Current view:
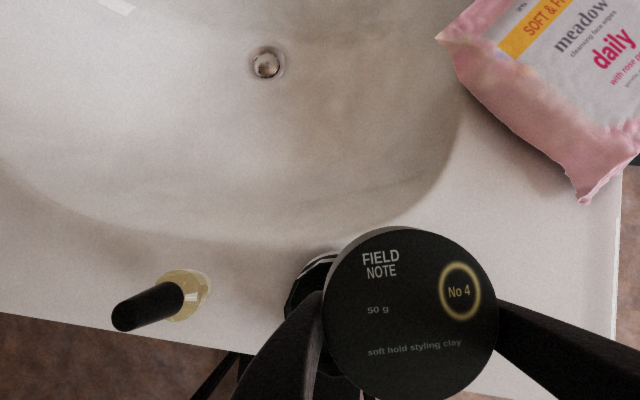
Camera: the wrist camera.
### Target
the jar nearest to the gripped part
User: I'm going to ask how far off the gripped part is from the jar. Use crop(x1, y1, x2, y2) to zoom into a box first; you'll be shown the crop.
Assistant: crop(220, 30, 590, 400)
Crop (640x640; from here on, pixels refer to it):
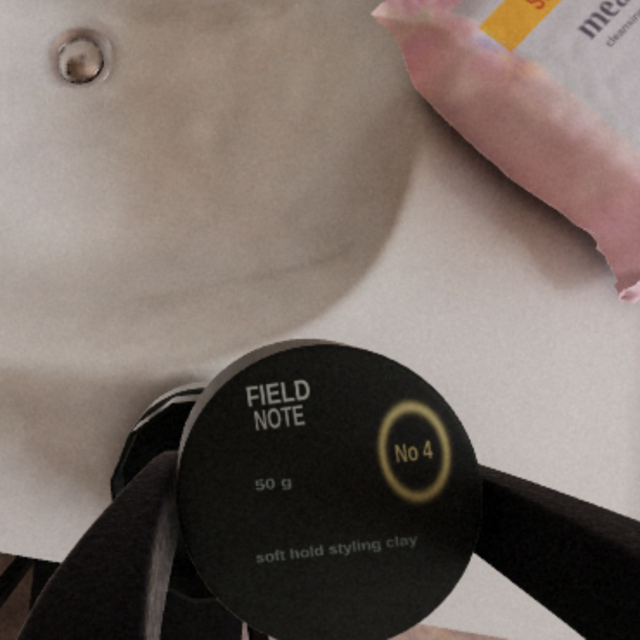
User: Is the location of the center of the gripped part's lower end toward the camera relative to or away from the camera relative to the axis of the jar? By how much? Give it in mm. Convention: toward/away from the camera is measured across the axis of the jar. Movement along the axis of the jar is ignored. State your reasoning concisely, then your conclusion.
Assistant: Leading end at (307, 468), jar at (207, 499)
Gap along the axis ≈ 21.3 mm
Pushed straight on, it lands at (292, 448)
Its miss has a component of 23.5 px toward the camera
Scale that way ≈ 3.16 px/mm
Offset = 23.5 / 3.16 = 7.4 mm
Answer: 7.4 mm toward
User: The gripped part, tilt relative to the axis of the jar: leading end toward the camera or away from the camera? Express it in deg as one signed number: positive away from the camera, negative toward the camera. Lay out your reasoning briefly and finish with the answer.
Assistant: If it were straight, the gripped part would be seen about 20° from end-on
It's seen about 24° from end-on
Its rear end leans 24 - 20 = 4° away from the camera, so its leading end points toward the camera
Answer: -4
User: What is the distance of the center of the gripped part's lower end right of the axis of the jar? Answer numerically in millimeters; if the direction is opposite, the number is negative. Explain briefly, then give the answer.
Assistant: Leading end at (307, 468), jar at (207, 499)
Gap along the axis ≈ 21.3 mm
Pushed straight on, it lands at (292, 448)
Its miss has a component of 96.6 px right
Scale that way ≈ 3.05 px/mm
Offset = 96.6 / 3.05 = 31.7 mm
Answer: 31.7
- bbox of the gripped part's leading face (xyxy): [177, 338, 439, 599]
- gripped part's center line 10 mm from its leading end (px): (317, 482)
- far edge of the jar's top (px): (239, 600)
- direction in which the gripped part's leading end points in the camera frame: [0.03, 0.01, 1.00]
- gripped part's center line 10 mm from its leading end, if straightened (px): (316, 479)
